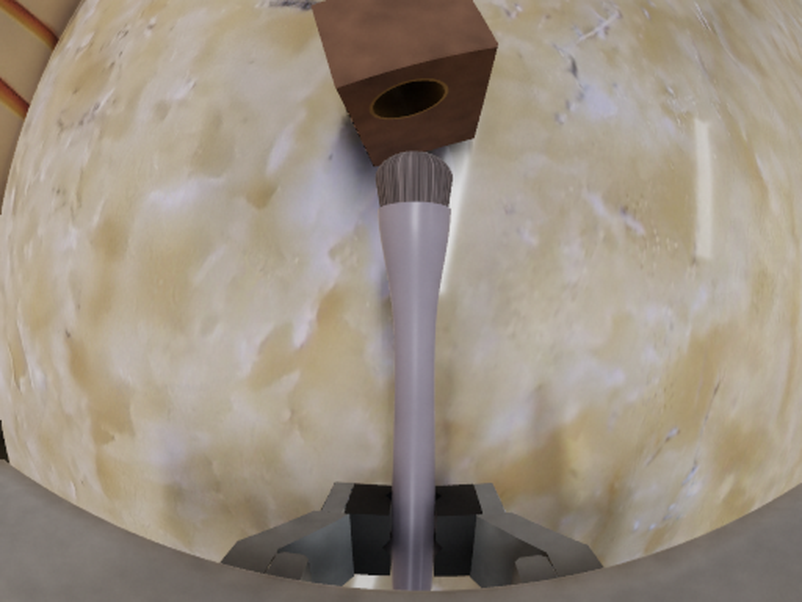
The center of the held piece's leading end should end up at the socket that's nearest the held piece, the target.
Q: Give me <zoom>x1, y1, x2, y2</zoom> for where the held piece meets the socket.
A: <zoom>140, 10, 640, 510</zoom>
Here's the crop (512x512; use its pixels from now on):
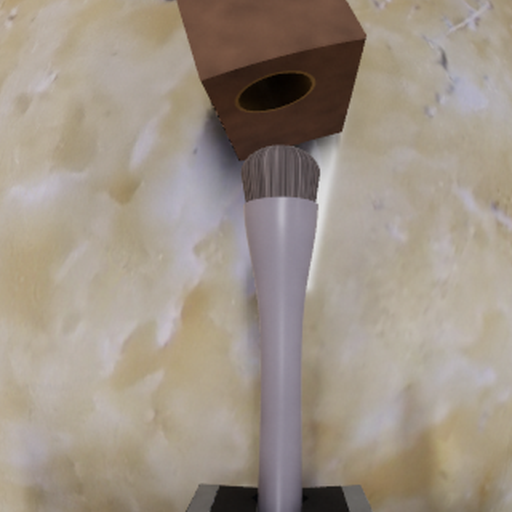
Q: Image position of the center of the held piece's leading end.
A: (280, 148)
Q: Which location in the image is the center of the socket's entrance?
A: (275, 92)
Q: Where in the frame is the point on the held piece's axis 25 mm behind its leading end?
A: (281, 261)
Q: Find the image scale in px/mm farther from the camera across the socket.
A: 2.0
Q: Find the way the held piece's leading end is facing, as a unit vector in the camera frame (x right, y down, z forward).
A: [0.00, -1.00, 0.00]
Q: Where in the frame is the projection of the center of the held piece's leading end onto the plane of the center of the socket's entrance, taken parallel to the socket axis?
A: (257, 85)
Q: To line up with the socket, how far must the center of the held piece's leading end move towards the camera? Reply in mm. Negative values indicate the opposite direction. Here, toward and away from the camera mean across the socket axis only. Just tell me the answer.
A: -6.3
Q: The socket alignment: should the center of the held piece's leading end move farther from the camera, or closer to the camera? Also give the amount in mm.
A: 6.3 mm farther
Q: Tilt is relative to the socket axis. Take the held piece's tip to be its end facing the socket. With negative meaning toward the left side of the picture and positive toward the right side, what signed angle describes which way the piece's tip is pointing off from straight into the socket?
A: +16°
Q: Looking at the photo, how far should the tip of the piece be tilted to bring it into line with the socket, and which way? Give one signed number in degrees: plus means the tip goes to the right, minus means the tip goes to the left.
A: -16°
